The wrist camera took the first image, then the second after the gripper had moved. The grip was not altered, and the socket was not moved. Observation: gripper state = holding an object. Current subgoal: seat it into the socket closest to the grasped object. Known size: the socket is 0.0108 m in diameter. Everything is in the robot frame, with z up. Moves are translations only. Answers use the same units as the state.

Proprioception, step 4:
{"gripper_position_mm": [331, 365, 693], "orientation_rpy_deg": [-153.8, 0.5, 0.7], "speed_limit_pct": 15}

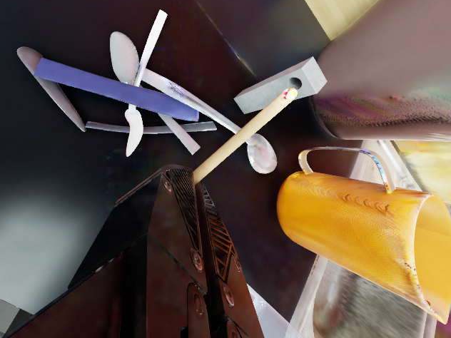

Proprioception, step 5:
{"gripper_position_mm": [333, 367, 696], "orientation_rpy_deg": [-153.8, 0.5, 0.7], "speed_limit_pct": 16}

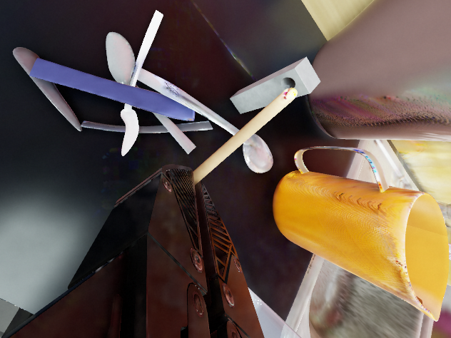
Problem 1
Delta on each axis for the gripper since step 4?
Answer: [2, 2, 3]
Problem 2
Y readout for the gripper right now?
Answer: 367 mm
